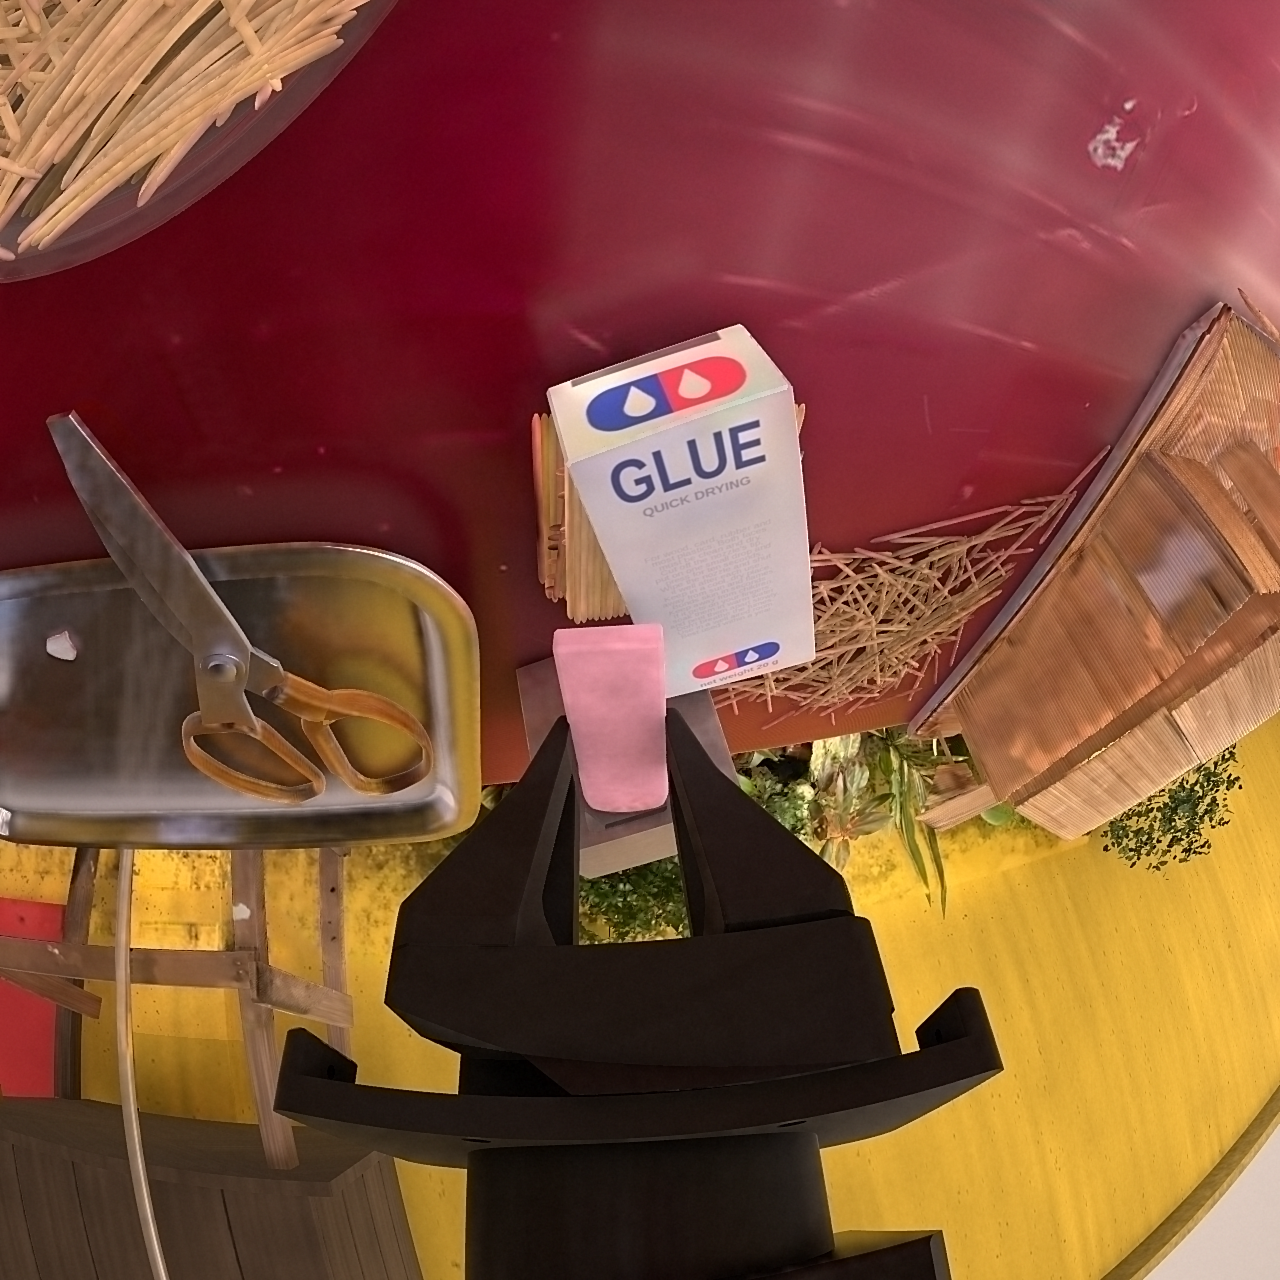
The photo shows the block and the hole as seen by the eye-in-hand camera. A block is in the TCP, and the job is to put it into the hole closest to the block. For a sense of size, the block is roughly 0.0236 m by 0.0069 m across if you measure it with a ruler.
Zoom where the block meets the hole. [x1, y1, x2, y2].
[410, 550, 750, 890]
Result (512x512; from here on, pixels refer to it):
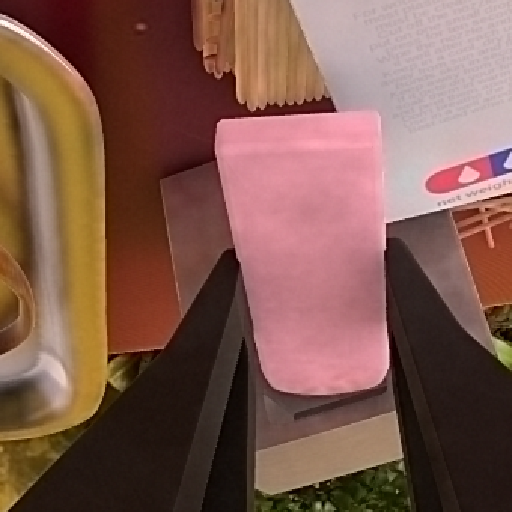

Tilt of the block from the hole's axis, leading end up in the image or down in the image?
down

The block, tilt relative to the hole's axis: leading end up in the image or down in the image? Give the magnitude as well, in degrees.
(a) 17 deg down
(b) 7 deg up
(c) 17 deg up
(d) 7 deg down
a
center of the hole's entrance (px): [324, 391]

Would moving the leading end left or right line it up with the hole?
left

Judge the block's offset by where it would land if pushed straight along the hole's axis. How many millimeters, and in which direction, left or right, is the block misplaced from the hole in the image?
1.9 mm, right
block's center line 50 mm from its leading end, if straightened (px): [239, 293]

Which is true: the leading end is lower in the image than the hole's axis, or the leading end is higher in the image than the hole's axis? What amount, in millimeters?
higher, 0.6 mm

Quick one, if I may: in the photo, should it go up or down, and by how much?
Down, 0.6 mm

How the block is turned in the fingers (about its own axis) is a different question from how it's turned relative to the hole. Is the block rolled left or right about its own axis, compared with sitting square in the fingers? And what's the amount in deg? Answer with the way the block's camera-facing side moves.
left, 2 deg

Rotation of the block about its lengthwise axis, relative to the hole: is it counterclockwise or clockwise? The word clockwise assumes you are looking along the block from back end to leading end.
clockwise

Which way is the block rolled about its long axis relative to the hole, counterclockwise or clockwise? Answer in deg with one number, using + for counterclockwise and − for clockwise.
-9
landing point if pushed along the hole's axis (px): [333, 387]
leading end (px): [328, 382]
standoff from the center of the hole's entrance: 4.2 mm
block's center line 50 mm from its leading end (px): [306, 207]

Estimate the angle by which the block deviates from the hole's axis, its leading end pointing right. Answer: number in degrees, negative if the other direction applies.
-10

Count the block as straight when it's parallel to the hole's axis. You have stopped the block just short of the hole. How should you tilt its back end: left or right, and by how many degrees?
Left, 10°
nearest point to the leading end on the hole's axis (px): [318, 385]
